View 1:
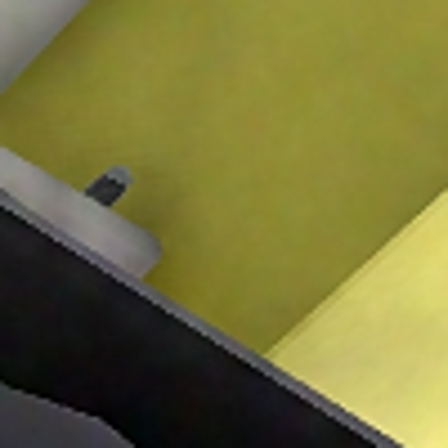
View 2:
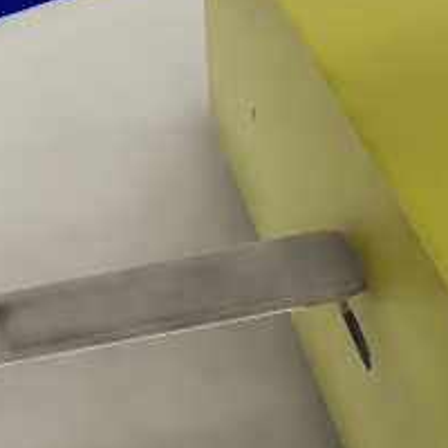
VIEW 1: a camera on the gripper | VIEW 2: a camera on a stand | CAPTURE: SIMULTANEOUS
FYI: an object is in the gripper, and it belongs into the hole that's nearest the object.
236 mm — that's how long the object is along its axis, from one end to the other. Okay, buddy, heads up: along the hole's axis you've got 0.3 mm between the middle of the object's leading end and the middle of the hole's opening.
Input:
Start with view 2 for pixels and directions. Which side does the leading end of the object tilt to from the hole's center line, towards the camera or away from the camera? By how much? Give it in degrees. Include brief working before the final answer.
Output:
If it were straight, the object would be seen about 76° from end-on
It's seen about 79° from end-on
Its back end leans 79 - 76 = 3° away from the camera, so its leading end points towards the camera
So: 3° towards
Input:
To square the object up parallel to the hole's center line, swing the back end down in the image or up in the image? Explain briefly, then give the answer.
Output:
Leading end at [353, 259]
30 mm back along its center line: [87, 311]
If it were straight, that would be at [84, 297]
The difference has a component of 13.9 px down in the image
At about 8.77 px/mm, that's 13.9 / 8.77 = 1.6 mm
Its back end leans asin(1.6 / 30) = 3° that way, so its leading end points up in the image
So: Up
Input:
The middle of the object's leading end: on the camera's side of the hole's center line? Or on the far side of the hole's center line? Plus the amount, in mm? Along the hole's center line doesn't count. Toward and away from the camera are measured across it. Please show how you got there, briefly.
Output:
View 2: leading end at [353, 259], hole at [353, 326]
View 1: leading end at [130, 277], hole at [85, 209]
Let g be the gap along the axis, d the offset away from view 2's camera, and s the offset downward in view 2
s ≈ -7.6 mm
In view 2 it looks -1.4 mm out along the axis: 0.97 g + 0.23 d + 0.01 s = -1.4
In view 1 it looks 4.4 mm across the axis (down is positive): -0.95 d + 0.3 s = 4.4
Solving: g = 0.3 mm, d = -7.0 mm
So: 7.0 mm to the camera's side
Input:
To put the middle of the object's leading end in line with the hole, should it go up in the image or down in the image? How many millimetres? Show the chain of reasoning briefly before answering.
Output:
Leading end at [353, 259], hole at [353, 326]
Gap along the axis ≈ 0.3 mm
Pushed straight in, it lands at [356, 258]
Its miss has a component of 66.9 px up in the image
Scale that way ≈ 8.85 px/mm
Offset = 66.9 / 8.85 = 7.6 mm
So: 7.6 mm down
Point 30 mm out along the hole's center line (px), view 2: [96, 361]
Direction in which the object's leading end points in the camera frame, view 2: [0.97, -0.20, -0.14]
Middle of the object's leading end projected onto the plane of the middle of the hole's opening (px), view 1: [131, 278]
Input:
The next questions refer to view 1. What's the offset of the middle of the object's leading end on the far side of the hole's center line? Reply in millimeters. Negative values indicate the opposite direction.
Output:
-9.2
